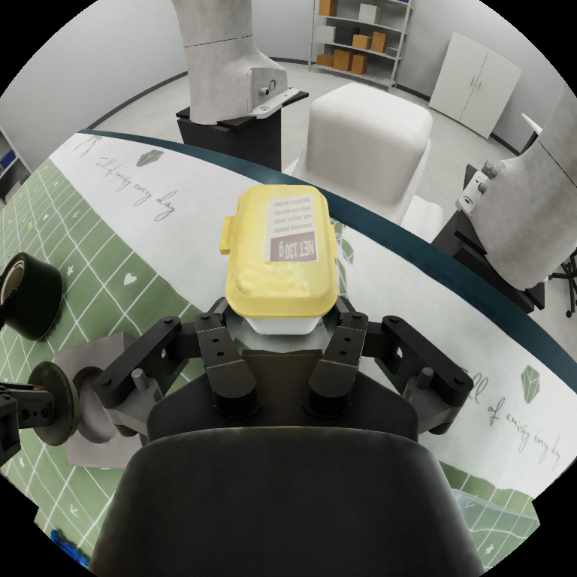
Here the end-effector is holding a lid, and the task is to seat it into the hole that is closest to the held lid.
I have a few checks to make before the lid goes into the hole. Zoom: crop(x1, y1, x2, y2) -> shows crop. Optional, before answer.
crop(10, 350, 140, 480)
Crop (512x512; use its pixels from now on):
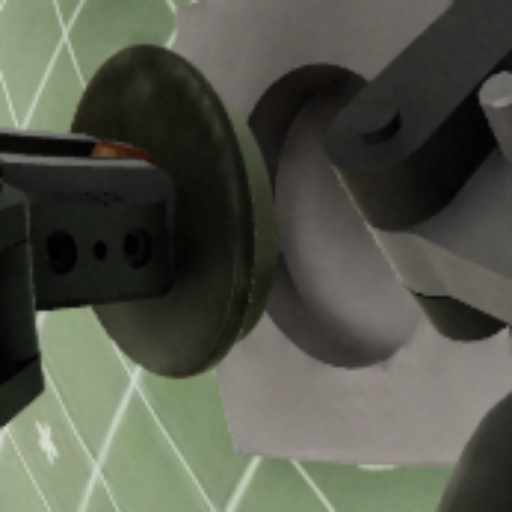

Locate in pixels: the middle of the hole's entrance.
[323, 215]

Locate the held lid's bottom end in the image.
[195, 215]

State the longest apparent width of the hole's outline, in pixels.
308

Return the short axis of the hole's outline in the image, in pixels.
199

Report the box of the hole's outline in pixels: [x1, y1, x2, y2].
[232, 63, 435, 368]

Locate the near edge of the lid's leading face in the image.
[278, 222]

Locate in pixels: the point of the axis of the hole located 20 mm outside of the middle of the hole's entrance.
[254, 210]

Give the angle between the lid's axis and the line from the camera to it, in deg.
50

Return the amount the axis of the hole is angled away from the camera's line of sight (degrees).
45

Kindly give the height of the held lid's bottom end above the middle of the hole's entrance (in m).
0.0279

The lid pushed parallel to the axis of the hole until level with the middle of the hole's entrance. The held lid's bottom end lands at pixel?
[293, 222]

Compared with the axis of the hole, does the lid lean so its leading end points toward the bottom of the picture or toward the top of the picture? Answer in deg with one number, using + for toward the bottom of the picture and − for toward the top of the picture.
0

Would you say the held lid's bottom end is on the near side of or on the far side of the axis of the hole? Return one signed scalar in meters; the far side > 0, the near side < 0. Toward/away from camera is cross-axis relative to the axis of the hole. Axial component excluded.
0.0100

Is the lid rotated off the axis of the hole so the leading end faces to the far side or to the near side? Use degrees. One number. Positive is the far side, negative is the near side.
2
